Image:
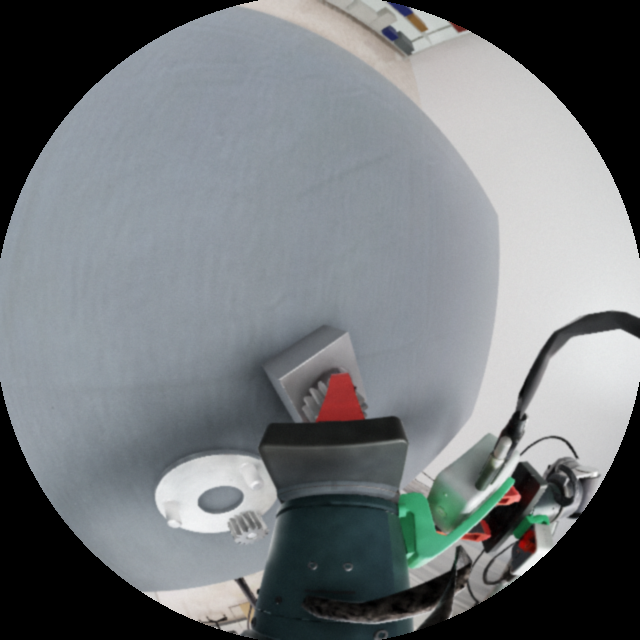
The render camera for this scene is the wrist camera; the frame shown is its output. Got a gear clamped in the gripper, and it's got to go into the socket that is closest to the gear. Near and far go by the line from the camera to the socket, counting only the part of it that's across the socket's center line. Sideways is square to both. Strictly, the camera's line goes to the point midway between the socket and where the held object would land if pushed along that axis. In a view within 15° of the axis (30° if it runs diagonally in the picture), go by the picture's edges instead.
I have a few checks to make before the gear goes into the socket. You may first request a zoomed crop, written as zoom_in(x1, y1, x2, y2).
zoom_in(250, 310, 390, 450)
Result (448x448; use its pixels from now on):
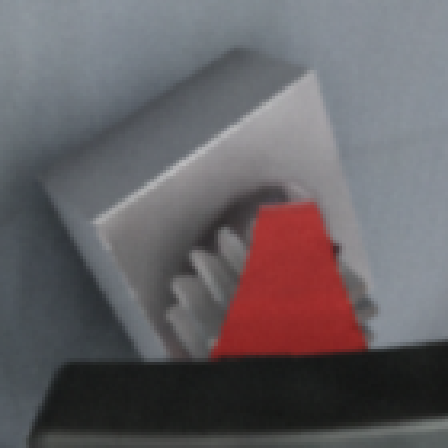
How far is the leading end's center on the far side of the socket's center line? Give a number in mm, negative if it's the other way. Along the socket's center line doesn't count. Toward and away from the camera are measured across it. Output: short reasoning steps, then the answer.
Leading end at [250, 292], socket at [260, 267]
Gap along the axis ≈ 9.8 mm
Pushed straight in, it lands at [226, 275]
Its miss has a component of 22.7 px towards the camera
Scale that way ≈ 2.63 px/mm
Offset = 22.7 / 2.63 = 8.6 mm
Answer: -8.6
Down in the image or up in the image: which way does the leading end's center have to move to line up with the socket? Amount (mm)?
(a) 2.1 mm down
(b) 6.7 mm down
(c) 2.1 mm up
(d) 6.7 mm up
d
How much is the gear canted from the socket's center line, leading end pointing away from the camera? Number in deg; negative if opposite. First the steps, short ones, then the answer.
Leading end at [250, 292]
10 mm back along its center line: [266, 313]
If it were straight, that would be at [275, 309]
The difference has a component of 4.2 px towards the camera
At about 2.69 px/mm, that's 4.2 / 2.69 = 1.6 mm
Its tail end leans asin(1.6 / 10) = 9° that way, so its leading end points away from the camera
Answer: 9
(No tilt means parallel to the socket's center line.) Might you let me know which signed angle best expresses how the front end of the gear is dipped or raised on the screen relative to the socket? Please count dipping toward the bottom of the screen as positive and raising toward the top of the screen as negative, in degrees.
-11°
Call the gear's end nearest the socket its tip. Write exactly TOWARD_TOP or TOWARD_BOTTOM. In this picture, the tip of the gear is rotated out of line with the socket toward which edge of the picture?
TOWARD_TOP
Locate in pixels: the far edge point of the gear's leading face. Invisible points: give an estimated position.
[300, 327]
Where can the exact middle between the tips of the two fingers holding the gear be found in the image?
[285, 297]
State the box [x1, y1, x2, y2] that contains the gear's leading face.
[167, 215, 325, 360]
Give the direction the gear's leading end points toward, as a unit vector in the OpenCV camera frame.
[-0.36, -0.22, 0.91]
